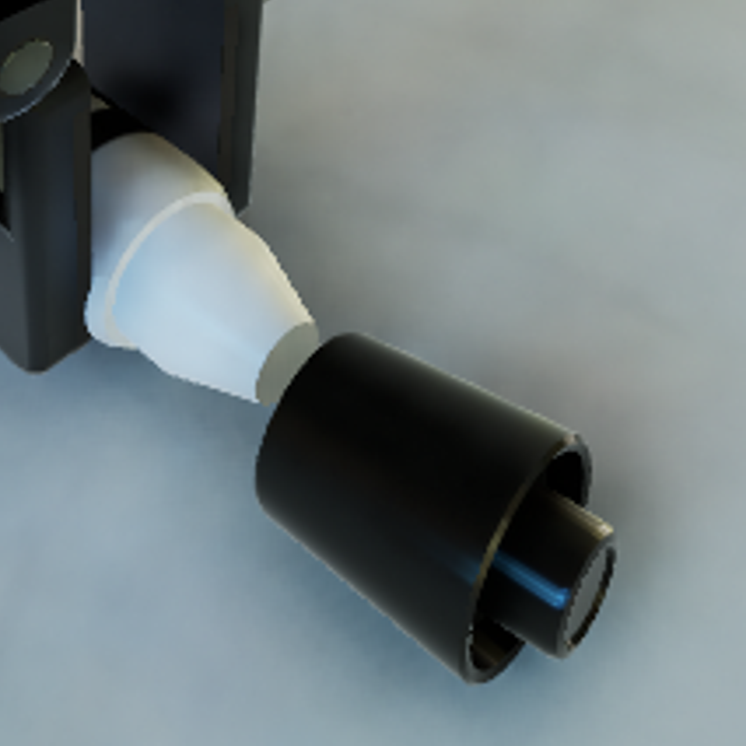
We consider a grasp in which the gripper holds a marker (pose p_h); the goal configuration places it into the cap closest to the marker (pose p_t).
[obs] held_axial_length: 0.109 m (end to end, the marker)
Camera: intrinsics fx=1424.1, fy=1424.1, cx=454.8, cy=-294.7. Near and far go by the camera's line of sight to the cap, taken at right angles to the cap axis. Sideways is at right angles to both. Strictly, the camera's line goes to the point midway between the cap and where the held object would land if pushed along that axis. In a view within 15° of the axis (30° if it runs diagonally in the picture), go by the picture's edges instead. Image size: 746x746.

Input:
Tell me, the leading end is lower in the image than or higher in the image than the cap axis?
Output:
Higher

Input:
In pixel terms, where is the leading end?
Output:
(287, 363)

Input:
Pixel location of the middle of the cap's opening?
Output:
(315, 420)

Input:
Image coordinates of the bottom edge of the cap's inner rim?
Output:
(270, 504)

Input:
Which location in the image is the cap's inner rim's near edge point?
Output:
(282, 401)

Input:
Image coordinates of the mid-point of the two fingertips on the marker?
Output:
(86, 230)

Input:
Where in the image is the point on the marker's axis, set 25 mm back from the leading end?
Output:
(116, 224)

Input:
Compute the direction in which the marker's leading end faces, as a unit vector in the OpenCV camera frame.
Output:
[0.76, 0.30, -0.57]

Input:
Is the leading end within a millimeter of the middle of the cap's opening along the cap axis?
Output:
No

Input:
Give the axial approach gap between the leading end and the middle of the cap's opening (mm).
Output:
5.5 mm

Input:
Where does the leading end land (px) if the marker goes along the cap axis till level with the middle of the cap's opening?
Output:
(333, 392)

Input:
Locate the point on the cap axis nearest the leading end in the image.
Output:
(268, 391)
